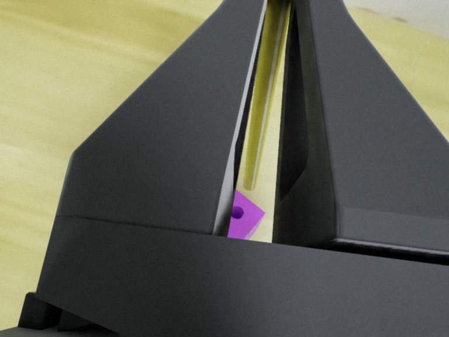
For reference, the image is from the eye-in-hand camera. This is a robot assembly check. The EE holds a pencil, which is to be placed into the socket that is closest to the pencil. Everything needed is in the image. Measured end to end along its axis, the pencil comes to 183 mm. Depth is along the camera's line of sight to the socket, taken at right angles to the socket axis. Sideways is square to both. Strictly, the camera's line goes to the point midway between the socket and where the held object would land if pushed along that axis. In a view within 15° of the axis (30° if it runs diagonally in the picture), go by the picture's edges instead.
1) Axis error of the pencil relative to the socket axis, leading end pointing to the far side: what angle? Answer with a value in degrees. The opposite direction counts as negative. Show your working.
Leading end at (249, 184)
50 mm back along its center line: (257, 133)
If it were straight, that would be at (271, 129)
The difference has a component of 7.7 px to the near side
At about 1.77 px/mm, that's 7.7 / 1.77 = 4.4 mm
Its back end leans asin(4.4 / 50) = 5° that way, so its leading end points to the far side
=> 5
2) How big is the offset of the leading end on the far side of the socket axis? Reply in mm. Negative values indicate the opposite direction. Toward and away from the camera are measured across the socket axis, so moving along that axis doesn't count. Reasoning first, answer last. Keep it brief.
Leading end at (249, 184), socket at (236, 212)
Gap along the axis ≈ 27.3 mm
Pushed straight in, it lands at (241, 206)
Its miss has a component of 7.3 px to the far side
Scale that way ≈ 1.45 px/mm
Offset = 7.3 / 1.45 = 5.0 mm
=> 5.0
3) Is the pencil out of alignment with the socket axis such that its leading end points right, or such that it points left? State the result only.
Right
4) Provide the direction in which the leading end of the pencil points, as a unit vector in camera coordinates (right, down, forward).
[-0.01, 0.49, 0.87]
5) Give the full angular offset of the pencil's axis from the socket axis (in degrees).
8°
